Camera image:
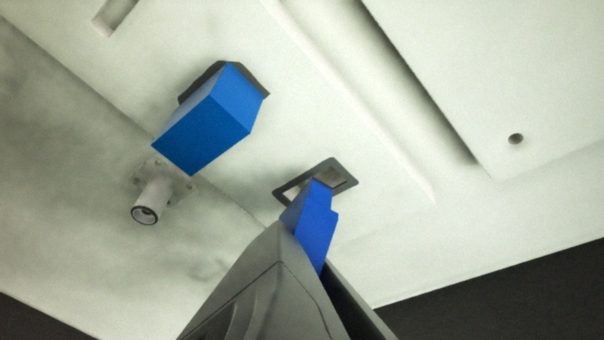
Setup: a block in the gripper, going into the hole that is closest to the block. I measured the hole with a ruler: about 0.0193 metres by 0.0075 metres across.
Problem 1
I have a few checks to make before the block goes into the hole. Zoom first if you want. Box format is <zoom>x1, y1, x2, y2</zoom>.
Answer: <zoom>240, 140, 370, 270</zoom>
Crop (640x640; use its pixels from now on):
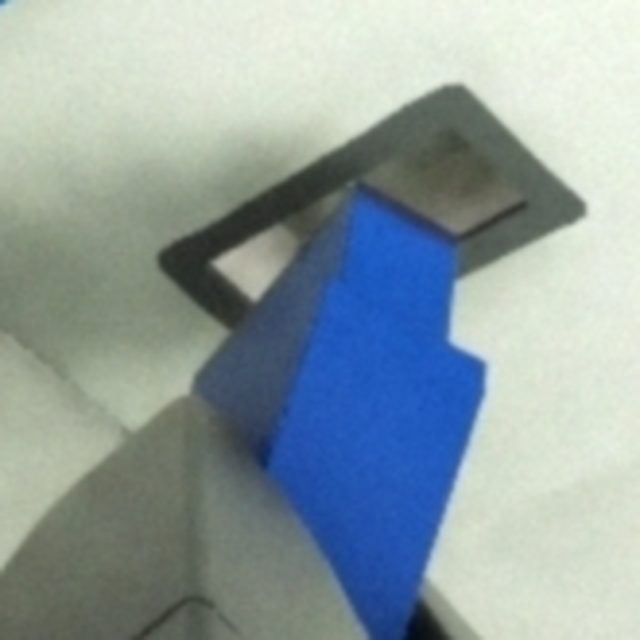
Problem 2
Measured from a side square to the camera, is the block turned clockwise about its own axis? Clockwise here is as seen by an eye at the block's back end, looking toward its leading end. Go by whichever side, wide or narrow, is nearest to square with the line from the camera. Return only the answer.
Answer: yes
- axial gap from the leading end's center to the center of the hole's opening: 7 mm
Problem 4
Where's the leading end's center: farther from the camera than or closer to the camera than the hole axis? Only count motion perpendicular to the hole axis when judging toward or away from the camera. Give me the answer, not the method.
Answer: closer
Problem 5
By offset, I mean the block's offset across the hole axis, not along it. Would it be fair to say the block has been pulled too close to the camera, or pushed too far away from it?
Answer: pulled
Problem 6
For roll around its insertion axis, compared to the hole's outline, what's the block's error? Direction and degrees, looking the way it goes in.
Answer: Counterclockwise 18°
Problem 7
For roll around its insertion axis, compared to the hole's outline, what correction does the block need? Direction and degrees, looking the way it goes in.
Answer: Clockwise 18°
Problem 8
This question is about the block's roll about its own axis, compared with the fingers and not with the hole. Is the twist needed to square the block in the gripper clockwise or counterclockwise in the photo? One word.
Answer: clockwise
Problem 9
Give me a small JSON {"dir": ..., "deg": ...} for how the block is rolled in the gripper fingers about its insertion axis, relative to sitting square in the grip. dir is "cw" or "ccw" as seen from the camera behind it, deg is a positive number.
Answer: {"dir": "ccw", "deg": 13}
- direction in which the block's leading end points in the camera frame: [0.13, -0.60, 0.79]
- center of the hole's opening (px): (361, 237)
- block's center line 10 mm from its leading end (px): (297, 437)
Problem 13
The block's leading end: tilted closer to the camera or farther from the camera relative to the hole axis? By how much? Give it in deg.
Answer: 4° farther
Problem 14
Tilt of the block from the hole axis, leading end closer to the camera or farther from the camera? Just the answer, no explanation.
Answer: farther
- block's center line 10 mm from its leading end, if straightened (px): (299, 446)
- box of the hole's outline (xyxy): [200, 124, 532, 337]
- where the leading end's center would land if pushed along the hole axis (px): (334, 224)
